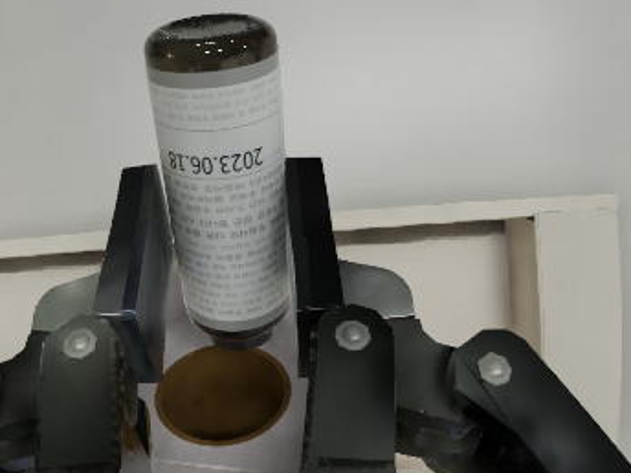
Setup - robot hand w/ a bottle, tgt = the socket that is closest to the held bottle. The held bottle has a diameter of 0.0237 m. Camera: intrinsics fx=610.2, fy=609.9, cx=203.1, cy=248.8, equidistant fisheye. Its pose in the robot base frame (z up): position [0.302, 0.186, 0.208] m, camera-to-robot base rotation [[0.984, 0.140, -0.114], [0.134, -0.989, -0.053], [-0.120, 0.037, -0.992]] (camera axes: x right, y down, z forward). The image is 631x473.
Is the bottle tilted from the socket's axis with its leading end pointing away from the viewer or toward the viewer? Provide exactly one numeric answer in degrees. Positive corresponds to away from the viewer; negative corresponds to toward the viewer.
0

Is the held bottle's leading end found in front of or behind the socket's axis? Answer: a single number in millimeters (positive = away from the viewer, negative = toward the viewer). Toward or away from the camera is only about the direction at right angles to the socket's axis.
8.2

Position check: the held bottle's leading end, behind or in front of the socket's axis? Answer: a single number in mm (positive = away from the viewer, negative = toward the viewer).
8.2

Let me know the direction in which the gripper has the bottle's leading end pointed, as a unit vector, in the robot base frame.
[0.16, -0.82, -0.55]

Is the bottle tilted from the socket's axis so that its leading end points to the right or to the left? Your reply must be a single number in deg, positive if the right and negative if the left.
-1

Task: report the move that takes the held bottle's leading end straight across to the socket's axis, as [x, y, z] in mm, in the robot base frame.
[-4.2, -5.9, 7.4]

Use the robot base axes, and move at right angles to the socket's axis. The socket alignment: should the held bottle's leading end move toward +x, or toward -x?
-x

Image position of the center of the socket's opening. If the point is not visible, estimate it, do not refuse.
(222, 391)

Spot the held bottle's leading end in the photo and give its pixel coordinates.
(240, 326)

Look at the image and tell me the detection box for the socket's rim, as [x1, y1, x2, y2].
[160, 347, 284, 441]

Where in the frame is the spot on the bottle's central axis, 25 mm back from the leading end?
(231, 236)

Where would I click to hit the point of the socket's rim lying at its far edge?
(217, 348)

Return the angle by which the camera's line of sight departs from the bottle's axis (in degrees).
48°

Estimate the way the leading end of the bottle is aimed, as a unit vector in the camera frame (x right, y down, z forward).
[0.11, 0.82, 0.57]

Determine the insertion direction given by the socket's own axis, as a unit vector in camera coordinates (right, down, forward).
[0.13, 0.81, 0.57]

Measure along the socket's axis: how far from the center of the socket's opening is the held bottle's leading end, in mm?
12.1 mm

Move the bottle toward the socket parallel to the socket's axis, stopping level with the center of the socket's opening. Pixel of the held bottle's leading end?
(245, 362)

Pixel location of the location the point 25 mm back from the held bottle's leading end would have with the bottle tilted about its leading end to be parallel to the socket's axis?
(229, 236)
